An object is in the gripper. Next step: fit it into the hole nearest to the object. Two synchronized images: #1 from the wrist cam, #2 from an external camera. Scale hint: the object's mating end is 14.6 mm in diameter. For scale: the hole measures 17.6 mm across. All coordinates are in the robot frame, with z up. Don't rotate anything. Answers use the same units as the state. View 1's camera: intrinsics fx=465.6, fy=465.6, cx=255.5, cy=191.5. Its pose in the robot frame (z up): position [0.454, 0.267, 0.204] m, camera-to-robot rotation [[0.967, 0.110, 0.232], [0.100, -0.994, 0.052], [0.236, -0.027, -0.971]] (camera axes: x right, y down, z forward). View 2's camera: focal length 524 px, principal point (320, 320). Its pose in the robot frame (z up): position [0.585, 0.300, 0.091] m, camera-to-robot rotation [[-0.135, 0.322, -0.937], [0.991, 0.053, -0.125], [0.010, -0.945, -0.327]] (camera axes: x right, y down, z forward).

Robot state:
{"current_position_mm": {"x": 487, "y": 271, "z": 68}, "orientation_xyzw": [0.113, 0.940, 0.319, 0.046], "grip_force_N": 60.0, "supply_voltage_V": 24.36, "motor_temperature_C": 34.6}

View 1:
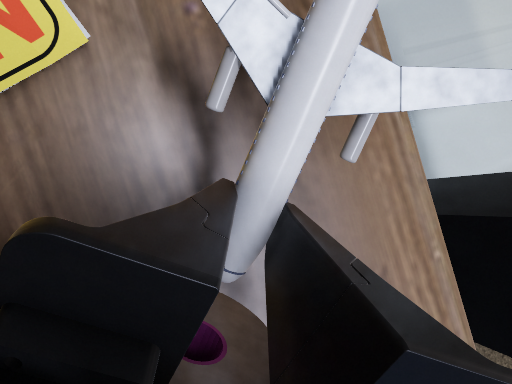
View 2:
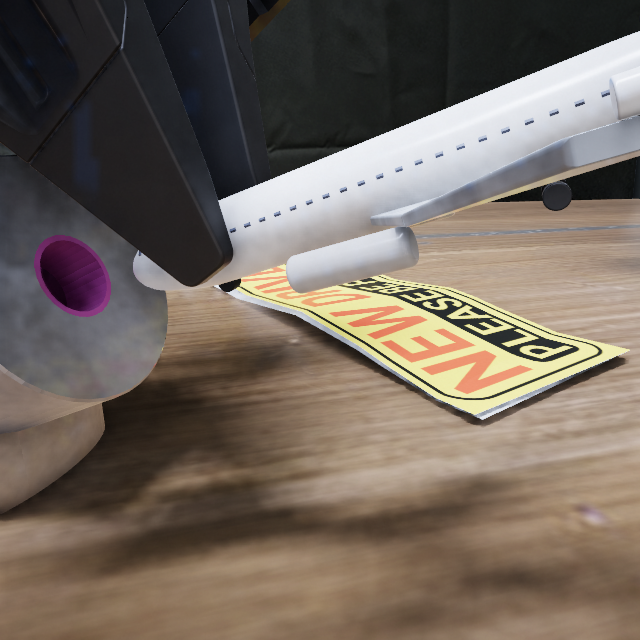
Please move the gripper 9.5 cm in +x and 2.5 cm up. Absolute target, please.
{"x": 582, "y": 271, "z": 93}
